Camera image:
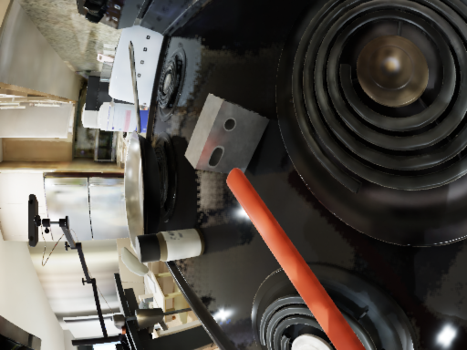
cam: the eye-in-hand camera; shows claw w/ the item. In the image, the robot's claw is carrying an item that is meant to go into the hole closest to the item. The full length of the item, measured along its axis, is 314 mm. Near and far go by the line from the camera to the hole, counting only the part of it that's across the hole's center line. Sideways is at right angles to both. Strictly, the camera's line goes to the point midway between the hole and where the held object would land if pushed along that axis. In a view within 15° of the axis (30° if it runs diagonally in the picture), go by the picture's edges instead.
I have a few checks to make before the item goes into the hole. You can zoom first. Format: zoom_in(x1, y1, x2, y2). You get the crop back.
zoom_in(180, 120, 280, 220)
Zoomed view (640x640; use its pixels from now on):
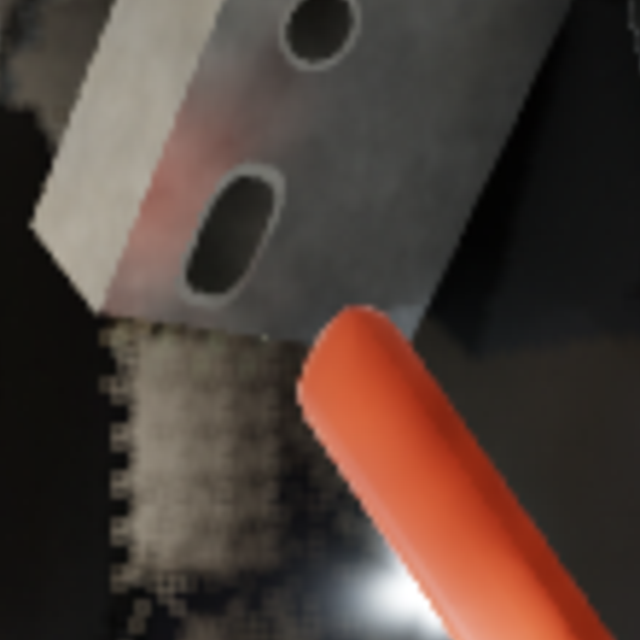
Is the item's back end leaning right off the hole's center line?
No
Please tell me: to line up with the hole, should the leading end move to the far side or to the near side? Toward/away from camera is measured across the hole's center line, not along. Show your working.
Leading end at (330, 341), hole at (230, 236)
Gap along the axis ≈ 19.1 mm
Pushed straight in, it lands at (263, 272)
Its miss has a component of 48.3 px to the far side
Scale that way ≈ 5.6 px/mm
Offset = 48.3 / 5.6 = 8.6 mm
Answer: Near side
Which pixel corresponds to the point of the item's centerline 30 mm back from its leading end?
(437, 500)
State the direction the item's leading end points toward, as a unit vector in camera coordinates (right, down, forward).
[-0.42, -0.61, 0.67]
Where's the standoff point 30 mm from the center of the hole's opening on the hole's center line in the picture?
(341, 348)
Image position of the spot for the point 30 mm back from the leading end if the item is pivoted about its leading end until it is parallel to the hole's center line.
(459, 472)
